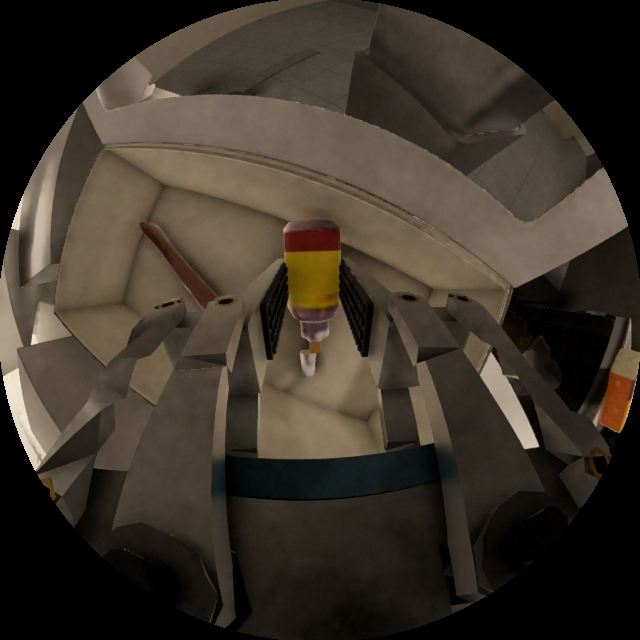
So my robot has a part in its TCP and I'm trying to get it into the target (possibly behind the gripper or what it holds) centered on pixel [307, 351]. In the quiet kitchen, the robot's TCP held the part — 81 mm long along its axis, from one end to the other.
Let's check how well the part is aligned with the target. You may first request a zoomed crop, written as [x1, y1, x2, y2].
[280, 290, 380, 390]
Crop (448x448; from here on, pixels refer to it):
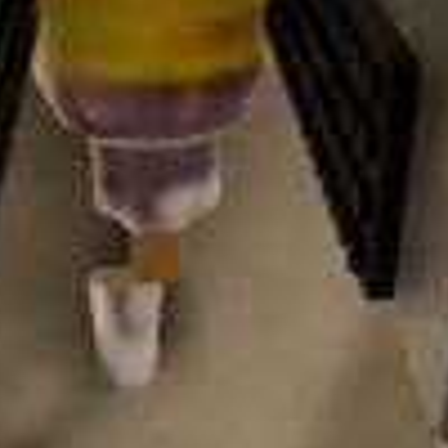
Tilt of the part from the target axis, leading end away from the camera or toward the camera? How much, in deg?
Away, 10°
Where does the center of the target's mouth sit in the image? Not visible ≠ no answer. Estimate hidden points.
[124, 277]
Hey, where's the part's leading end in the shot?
[159, 271]
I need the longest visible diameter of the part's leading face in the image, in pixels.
51 px
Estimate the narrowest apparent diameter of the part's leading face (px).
23 px
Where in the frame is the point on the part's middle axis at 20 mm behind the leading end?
[154, 143]
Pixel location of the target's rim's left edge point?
[94, 278]
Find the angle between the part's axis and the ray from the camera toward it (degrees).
63°
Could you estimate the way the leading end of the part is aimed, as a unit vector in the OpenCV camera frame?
[0.02, 0.94, 0.33]
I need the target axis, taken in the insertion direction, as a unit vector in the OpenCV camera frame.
[0.01, 0.99, 0.16]
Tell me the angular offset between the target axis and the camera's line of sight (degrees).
73°
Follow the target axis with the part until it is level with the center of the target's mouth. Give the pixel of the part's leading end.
[159, 277]
